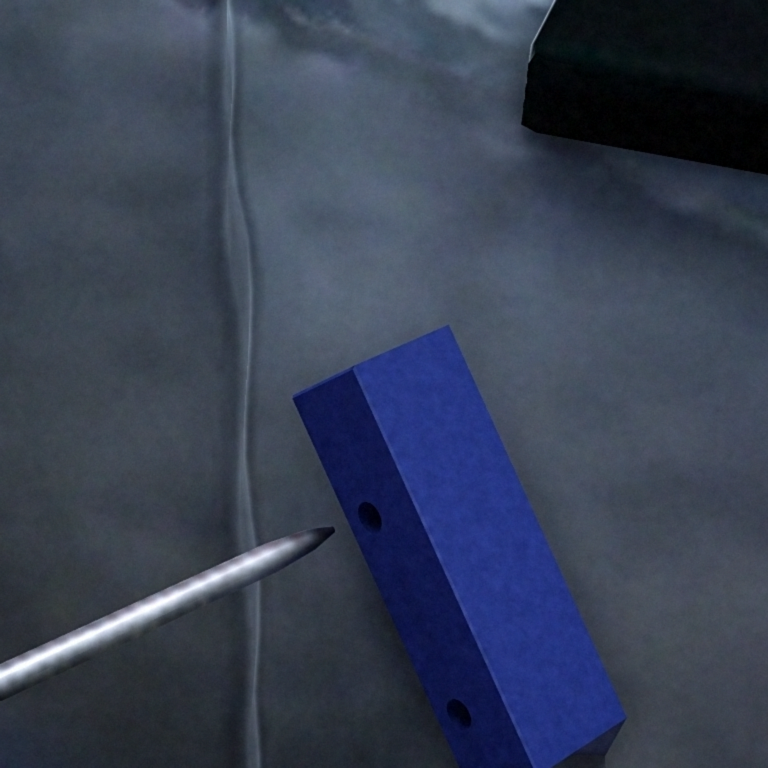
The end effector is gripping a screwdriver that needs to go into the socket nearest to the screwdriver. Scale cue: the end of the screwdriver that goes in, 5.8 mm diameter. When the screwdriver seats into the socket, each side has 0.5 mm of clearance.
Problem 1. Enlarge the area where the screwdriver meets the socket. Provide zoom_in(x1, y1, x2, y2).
zoom_in(200, 380, 430, 610)
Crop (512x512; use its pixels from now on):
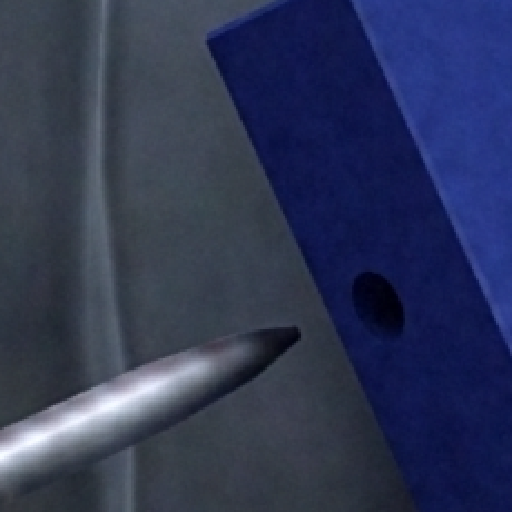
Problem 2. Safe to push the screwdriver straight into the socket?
No. Move the screwdriver 0.12 cm down in the image and 0.12 cm farther from the camera. Then slide it straight in.
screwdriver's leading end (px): [295, 332]
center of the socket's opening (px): [378, 306]
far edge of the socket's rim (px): [358, 316]
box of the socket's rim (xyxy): [351, 271, 404, 342]
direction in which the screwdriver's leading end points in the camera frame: [0.72, -0.30, 0.63]
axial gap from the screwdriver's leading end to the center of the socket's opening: 1.01 cm
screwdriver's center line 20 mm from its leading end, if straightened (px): [120, 419]
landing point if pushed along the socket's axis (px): [379, 290]
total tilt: 1°
